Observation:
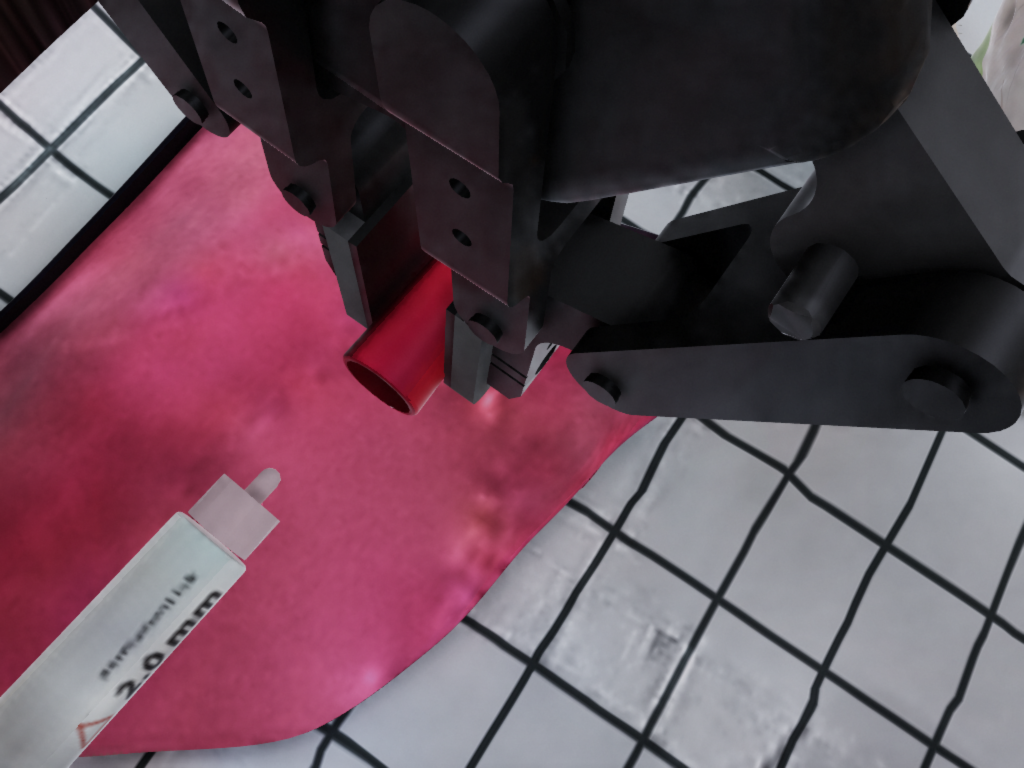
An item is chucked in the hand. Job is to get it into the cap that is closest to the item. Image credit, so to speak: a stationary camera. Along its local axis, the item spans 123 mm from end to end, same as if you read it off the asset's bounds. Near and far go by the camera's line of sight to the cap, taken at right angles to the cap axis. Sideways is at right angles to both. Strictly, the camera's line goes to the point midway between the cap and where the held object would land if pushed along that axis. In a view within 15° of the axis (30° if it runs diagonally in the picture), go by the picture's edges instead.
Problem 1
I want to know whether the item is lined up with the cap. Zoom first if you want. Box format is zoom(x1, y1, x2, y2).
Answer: zoom(0, 218, 550, 768)
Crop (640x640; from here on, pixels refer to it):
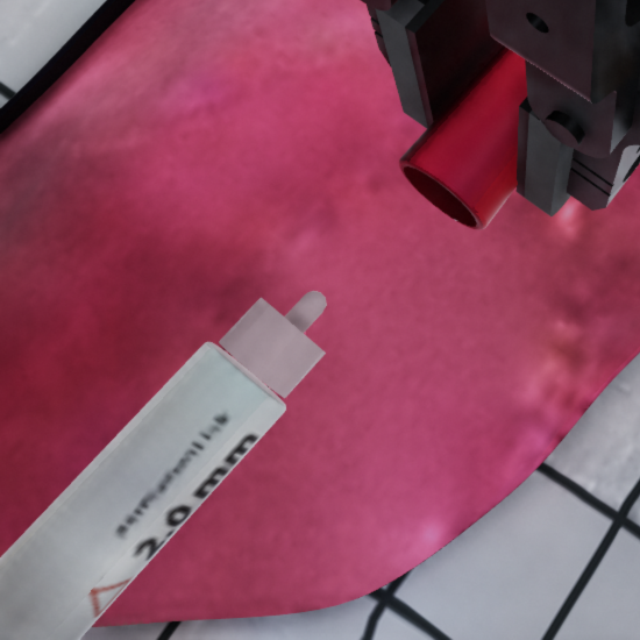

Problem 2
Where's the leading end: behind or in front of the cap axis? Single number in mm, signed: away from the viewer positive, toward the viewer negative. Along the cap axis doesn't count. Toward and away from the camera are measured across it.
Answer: +5.5

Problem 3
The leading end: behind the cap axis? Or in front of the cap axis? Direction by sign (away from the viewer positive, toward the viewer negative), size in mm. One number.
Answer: +5.5

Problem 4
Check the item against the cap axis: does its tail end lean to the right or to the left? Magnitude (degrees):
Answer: 3° left

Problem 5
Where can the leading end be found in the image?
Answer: [322, 294]

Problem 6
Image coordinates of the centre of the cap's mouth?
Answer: [439, 196]

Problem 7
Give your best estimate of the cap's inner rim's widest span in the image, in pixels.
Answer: 93

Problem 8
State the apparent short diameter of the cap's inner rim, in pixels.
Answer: 20

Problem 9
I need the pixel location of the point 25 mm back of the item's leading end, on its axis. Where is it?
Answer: [198, 427]

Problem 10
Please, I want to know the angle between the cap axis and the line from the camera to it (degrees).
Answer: 78

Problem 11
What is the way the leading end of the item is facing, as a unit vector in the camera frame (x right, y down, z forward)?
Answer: [0.62, -0.73, 0.28]

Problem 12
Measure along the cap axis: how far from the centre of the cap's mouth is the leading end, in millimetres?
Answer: 21.4 mm

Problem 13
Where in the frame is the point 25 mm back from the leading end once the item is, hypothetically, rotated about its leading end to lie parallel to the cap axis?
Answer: [205, 433]

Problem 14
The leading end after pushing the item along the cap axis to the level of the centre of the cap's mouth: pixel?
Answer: [413, 185]
